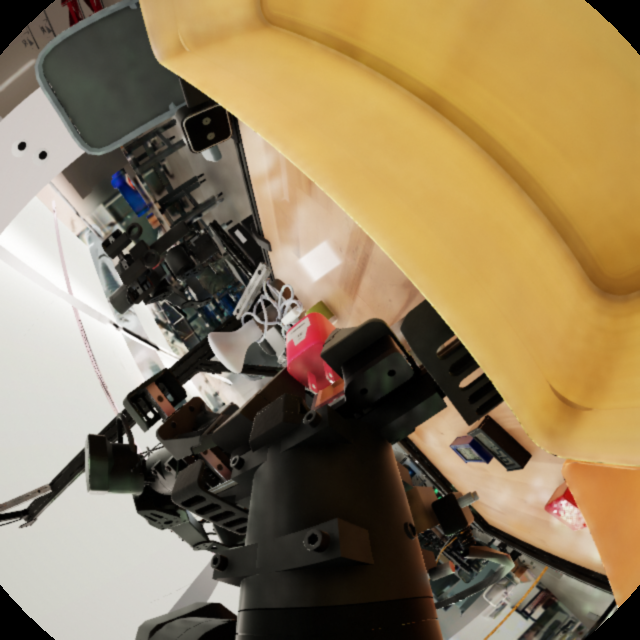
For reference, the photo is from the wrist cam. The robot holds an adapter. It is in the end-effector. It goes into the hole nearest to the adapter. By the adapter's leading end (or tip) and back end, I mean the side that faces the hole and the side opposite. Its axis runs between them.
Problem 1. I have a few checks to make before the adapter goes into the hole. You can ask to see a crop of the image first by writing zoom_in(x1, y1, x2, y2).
zoom_in(270, 320, 380, 430)
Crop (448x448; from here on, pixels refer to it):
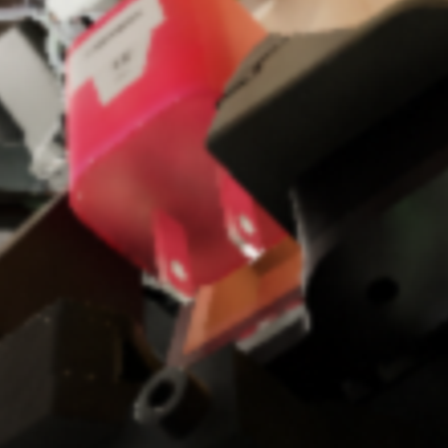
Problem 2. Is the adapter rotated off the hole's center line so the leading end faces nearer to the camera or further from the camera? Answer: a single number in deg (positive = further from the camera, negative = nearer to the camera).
19.8
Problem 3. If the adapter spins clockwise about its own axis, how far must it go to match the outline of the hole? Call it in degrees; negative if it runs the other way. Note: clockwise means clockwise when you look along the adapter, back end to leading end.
-1.0
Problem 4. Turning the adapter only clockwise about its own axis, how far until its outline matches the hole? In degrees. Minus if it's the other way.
-1.0
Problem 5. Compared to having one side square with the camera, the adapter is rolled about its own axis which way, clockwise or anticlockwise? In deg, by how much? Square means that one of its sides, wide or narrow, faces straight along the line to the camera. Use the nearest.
21.8° clockwise
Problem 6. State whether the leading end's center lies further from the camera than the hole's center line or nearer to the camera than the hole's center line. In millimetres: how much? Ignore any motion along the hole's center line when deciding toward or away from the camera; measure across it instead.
Hard to tell from this view: probably between 1.0 mm nearer and 9.0 mm further. A closer look or another angle would help.
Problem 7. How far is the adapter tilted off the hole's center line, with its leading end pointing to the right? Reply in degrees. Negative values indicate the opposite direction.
8.4
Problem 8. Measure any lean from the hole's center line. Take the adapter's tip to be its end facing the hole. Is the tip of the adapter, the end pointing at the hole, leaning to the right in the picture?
Yes
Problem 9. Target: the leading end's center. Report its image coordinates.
(248, 180)
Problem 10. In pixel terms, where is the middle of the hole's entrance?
(293, 229)
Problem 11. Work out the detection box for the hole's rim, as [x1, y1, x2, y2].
[202, 137, 378, 333]
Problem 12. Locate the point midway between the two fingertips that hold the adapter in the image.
(187, 122)
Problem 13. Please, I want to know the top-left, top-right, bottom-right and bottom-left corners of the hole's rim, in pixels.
(224, 234), (370, 137), (378, 223), (202, 333)
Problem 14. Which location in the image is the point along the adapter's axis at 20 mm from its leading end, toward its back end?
(173, 113)
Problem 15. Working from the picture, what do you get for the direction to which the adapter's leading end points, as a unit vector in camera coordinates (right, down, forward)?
[0.64, 0.63, 0.45]
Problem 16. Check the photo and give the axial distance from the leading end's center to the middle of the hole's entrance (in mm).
10.6
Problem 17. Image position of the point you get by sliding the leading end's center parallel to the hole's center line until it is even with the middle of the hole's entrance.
(284, 226)
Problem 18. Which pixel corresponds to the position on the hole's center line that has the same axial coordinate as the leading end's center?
(256, 183)
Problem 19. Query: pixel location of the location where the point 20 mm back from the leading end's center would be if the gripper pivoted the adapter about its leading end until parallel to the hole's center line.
(178, 90)
